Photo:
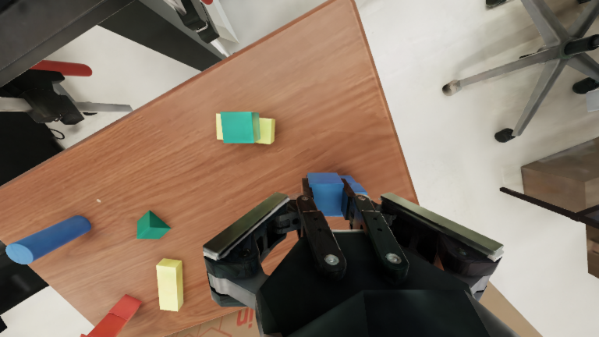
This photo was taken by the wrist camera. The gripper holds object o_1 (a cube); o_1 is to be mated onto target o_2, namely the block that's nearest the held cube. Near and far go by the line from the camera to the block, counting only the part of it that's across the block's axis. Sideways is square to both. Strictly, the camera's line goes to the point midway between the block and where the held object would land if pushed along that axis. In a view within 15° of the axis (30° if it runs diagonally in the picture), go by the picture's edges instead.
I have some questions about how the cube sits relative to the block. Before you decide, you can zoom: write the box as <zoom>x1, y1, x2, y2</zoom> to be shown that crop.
<zoom>220, 90, 370, 240</zoom>
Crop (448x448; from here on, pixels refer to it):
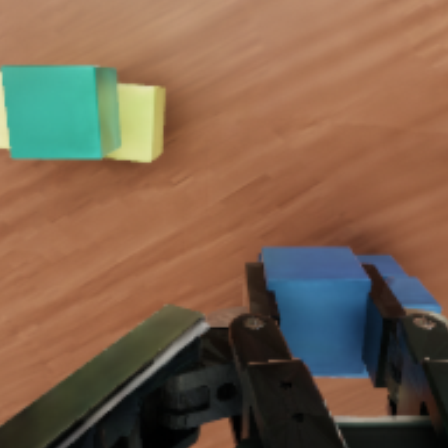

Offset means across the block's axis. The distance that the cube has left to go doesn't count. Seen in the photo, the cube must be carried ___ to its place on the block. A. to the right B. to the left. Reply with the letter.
A

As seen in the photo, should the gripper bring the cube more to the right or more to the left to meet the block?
It should bring it more to the right.

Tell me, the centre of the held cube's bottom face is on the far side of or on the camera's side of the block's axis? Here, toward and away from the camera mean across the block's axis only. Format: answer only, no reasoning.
camera's side

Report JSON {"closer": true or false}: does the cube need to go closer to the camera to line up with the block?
{"closer": false}

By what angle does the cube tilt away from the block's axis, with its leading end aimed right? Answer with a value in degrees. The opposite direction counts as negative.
-1
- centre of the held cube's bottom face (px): (303, 288)
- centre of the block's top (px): (352, 342)
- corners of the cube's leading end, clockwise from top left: (261, 246), (349, 246), (343, 328), (259, 328)
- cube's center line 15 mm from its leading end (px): (310, 307)
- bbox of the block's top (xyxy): [265, 302, 443, 380]
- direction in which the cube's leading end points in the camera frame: [-0.03, -0.31, 0.95]
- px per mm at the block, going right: 2.9
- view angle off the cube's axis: 25°
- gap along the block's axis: 0.0048 m
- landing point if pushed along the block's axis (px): (302, 283)
